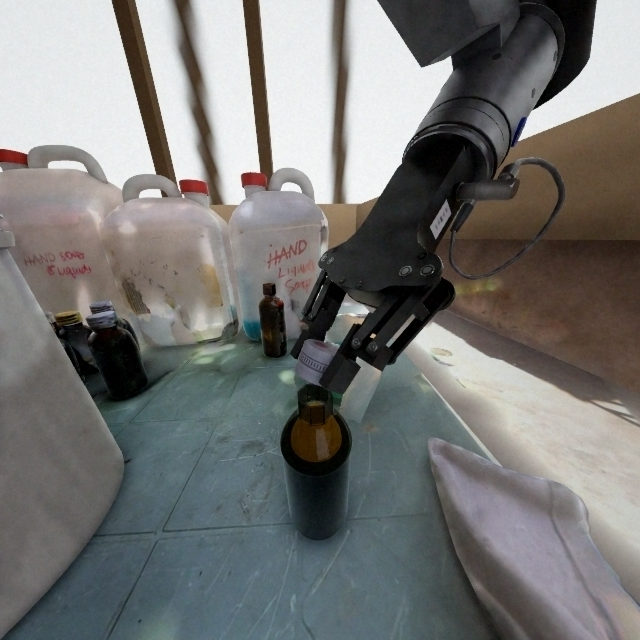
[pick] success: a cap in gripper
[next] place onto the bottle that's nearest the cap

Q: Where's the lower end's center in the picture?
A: [316, 374]

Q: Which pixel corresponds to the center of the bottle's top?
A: [315, 394]

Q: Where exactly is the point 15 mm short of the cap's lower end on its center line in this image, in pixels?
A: [324, 352]

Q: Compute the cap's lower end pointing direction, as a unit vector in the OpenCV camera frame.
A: [-0.34, 0.93, 0.11]

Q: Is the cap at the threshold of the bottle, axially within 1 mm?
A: no

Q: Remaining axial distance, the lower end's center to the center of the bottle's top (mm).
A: 14.2 mm

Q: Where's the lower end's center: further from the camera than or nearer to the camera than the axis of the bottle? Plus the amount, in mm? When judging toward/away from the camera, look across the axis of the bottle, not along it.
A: further, 0.8 mm

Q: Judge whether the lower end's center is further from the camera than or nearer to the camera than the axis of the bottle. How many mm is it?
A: further, 0.8 mm

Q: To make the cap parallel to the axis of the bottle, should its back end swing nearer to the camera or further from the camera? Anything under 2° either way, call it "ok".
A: nearer

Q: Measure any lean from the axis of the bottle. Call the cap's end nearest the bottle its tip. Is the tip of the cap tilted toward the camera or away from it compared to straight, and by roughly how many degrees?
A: Toward the camera, 14°

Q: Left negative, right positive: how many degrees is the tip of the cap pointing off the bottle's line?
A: -22°

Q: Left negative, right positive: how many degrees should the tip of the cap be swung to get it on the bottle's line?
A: 22°
